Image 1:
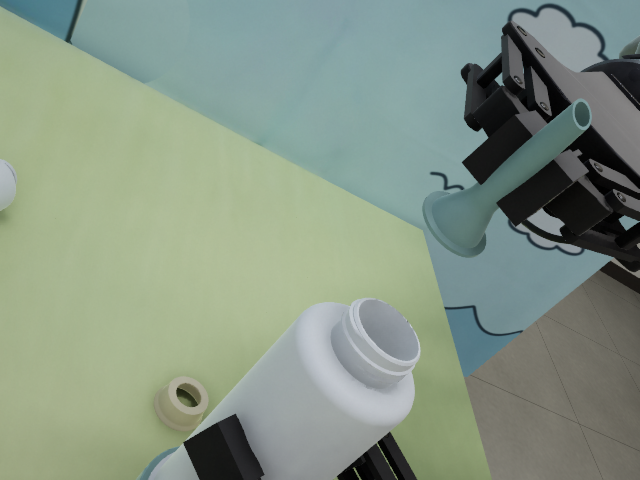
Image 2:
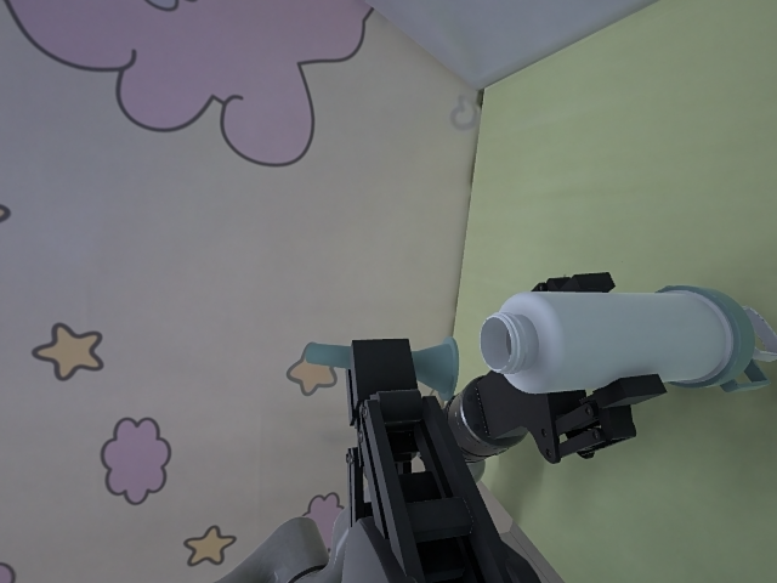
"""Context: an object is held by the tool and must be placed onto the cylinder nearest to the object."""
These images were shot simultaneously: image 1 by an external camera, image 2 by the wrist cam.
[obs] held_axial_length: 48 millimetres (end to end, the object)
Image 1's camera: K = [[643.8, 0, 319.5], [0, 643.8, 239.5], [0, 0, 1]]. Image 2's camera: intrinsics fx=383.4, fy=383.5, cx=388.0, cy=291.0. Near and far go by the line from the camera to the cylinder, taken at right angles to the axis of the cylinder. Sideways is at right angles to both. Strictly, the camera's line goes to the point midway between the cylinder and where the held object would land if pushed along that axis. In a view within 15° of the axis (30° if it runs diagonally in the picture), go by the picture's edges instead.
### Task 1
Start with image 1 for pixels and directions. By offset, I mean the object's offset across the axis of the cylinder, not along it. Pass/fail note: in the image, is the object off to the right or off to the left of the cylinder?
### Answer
Off to the left
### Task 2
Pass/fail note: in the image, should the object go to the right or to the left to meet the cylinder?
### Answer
To the right
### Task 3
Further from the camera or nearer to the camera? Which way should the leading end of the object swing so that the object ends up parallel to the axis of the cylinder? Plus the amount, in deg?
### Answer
Nearer, 13°
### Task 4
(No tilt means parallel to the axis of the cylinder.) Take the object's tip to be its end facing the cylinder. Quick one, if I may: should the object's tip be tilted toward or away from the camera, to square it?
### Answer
Toward
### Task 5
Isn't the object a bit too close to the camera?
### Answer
No
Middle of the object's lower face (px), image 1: x=453, y=224
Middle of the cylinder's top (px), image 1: x=389, y=329
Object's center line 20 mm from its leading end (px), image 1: x=503, y=182
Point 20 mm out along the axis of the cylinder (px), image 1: x=435, y=284
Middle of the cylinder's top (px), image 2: x=494, y=343
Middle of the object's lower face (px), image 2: x=448, y=368
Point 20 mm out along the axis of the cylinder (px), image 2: x=451, y=344
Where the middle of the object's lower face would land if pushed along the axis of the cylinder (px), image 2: x=520, y=365
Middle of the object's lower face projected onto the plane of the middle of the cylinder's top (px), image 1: x=389, y=291
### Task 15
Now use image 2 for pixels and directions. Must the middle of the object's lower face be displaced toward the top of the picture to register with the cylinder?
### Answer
Yes
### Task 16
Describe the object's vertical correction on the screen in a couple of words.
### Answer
Move it up
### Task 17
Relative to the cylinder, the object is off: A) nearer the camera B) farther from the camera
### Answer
A
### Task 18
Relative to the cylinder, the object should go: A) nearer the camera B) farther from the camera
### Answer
B
